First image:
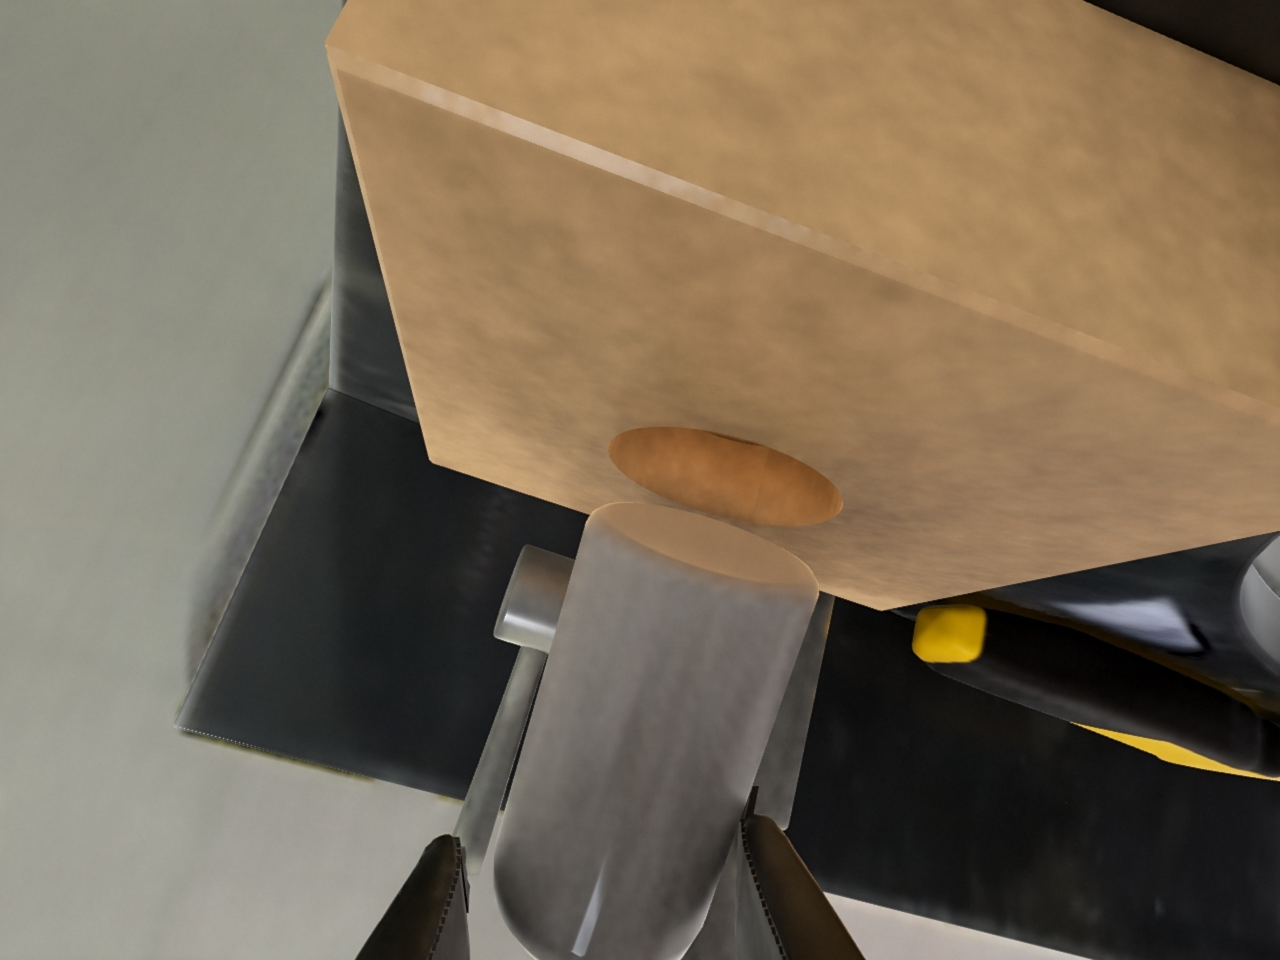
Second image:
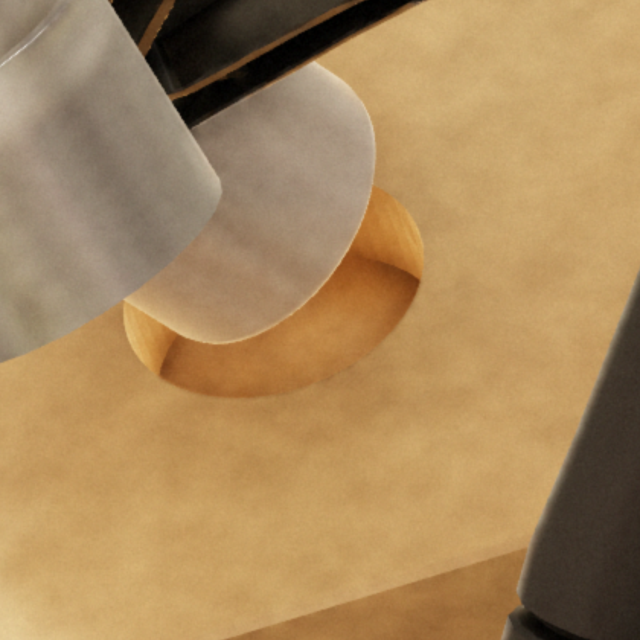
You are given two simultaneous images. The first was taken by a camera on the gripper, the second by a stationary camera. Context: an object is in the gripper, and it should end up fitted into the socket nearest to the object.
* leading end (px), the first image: (706, 539)
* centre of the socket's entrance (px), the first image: (722, 481)
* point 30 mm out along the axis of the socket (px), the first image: (658, 722)
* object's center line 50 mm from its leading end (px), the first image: (595, 890)
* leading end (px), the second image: (270, 213)
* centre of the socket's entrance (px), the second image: (272, 283)
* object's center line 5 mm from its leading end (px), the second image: (235, 191)
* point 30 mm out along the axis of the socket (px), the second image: (191, 62)
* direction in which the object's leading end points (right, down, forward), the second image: [0.69, 0.42, 0.58]
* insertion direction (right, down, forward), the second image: [0.28, 0.69, 0.67]
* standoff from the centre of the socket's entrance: 8 mm
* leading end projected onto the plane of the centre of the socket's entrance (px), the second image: (292, 273)
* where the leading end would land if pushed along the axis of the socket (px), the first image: (723, 475)
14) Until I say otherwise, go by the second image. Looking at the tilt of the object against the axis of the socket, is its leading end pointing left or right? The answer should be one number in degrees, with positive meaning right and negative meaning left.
29
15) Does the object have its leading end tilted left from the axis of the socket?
no
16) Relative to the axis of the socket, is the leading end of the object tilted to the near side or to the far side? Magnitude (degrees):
far side, 2 degrees
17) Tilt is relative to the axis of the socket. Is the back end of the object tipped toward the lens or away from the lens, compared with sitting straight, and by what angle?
Toward the lens, 2°
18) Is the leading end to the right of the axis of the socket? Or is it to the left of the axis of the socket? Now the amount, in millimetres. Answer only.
right, 2 mm
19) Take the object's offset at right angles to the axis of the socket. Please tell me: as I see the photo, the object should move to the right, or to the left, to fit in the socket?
To the left
